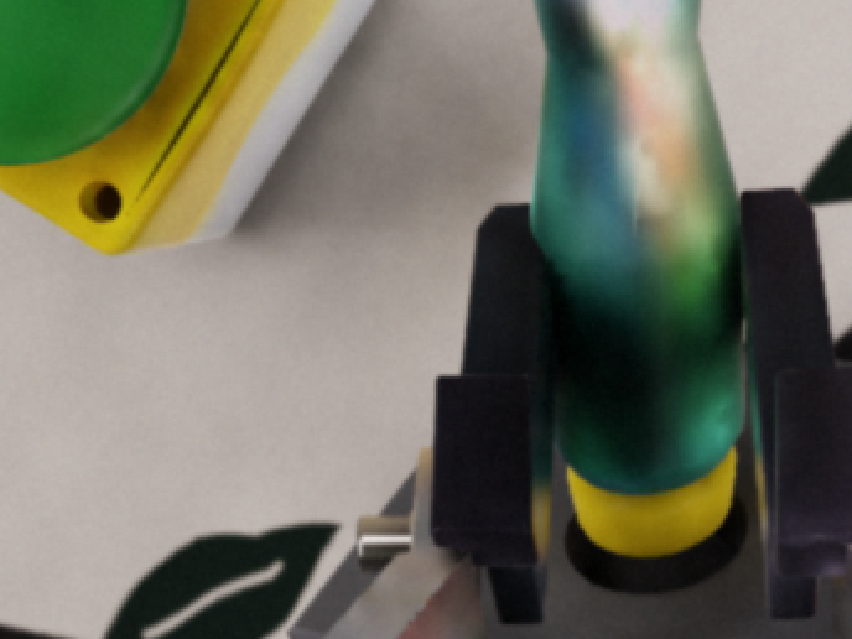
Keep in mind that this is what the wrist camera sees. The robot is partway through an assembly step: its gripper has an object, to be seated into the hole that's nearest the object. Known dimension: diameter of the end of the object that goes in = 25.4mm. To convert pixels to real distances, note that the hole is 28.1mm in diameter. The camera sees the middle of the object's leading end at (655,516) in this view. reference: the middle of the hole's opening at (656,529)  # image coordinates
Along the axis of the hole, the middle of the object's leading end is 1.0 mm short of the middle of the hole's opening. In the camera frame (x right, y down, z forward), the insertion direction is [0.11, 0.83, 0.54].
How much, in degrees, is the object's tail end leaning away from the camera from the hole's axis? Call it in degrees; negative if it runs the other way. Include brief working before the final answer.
Leading end at (655,516)
50 mm back along its center line: (615,211)
If it were straight, that would be at (612,220)
The difference has a component of 9.2 px away from the camera
At about 3.45 px/mm, that's 9.2 / 3.45 = 2.7 mm
Its tail end leans asin(2.7 / 50) = 3° that way, so its leading end points toward the camera
=> 3
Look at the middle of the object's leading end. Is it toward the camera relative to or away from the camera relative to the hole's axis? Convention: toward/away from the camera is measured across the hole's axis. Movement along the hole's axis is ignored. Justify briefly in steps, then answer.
Leading end at (655,516), hole at (656,529)
Gap along the axis ≈ 1.0 mm
Pushed straight in, it lands at (656,521)
Its miss has a component of 7.6 px away from the camera
Scale that way ≈ 4.26 px/mm
Offset = 7.6 / 4.26 = 1.8 mm
=> away
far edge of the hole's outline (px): (647,472)
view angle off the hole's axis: 51°
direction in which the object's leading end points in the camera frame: [0.11, 0.86, 0.49]
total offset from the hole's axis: 1.8 mm
